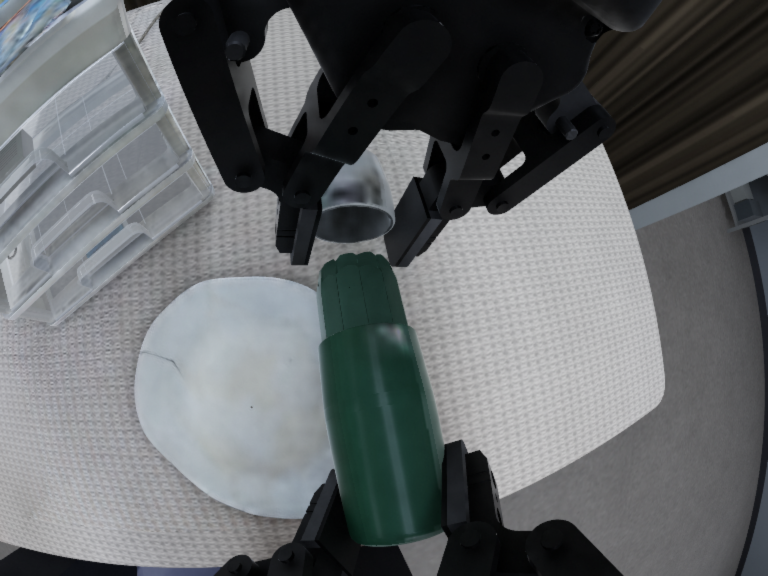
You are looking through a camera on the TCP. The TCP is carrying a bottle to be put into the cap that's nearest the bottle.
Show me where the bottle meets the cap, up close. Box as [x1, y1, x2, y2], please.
[140, 110, 560, 530]
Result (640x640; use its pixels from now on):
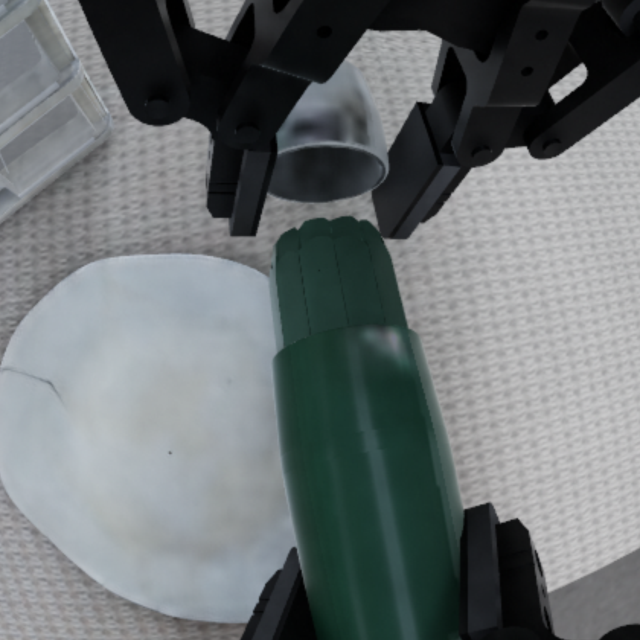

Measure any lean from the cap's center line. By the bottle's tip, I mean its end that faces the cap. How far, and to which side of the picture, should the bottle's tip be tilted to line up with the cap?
4.8° to the right

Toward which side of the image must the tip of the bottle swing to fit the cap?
Right

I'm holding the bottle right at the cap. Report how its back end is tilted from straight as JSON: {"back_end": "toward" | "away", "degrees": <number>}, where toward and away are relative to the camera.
{"back_end": "toward", "degrees": 13.1}

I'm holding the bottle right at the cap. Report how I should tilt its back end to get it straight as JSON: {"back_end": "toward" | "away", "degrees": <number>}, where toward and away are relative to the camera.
{"back_end": "away", "degrees": 13.1}
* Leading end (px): (327, 246)
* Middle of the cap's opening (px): (321, 176)
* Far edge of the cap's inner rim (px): (322, 201)
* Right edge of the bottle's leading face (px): (382, 238)
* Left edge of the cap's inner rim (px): (260, 181)
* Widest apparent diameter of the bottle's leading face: 111 px
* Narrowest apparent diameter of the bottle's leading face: 58 px
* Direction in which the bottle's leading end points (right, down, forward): [-0.19, -0.86, 0.47]
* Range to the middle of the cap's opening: 14.9 cm

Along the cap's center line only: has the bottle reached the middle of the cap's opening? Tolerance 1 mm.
No
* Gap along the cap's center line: 21 mm
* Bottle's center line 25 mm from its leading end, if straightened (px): (334, 338)
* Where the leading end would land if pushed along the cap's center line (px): (322, 176)
